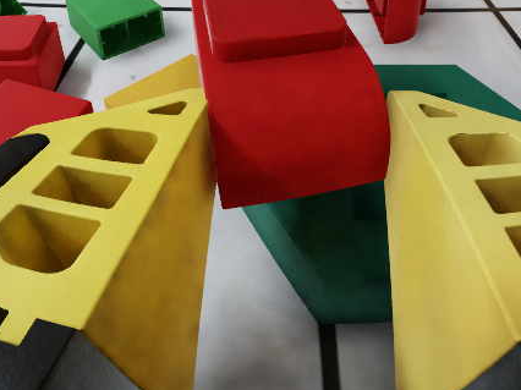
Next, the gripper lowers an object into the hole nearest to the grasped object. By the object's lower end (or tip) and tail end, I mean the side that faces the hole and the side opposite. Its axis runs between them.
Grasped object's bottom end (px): (278, 114)
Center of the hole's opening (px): (408, 148)
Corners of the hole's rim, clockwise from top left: (342, 93), (446, 93), (489, 212), (354, 220)
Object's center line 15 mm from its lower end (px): (278, 59)
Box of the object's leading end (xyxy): [196, 47, 387, 209]
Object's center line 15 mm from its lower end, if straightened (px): (278, 58)
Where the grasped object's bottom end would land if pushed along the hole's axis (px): (279, 181)

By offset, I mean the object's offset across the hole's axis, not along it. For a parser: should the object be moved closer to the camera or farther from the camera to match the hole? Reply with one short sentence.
It should be moved farther from the camera.

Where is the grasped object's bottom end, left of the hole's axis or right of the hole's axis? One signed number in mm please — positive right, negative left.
-32.1

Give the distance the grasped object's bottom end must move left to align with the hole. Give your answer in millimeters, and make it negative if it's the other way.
-32.1

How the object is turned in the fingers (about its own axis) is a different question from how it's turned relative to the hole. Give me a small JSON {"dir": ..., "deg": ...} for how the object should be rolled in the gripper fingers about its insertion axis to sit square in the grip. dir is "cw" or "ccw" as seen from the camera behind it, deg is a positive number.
{"dir": "cw", "deg": 16}

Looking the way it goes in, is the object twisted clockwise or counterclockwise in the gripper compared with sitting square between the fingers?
It's twisted counterclockwise in the gripper.

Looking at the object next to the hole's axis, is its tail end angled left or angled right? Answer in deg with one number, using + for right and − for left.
0

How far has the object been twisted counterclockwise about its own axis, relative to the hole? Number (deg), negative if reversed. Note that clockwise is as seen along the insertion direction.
16

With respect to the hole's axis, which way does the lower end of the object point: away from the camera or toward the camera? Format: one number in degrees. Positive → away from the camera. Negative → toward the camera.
1

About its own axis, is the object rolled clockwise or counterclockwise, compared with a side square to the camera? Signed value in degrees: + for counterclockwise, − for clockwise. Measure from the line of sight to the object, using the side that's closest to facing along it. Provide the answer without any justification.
13

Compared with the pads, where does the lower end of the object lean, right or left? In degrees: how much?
0 degrees
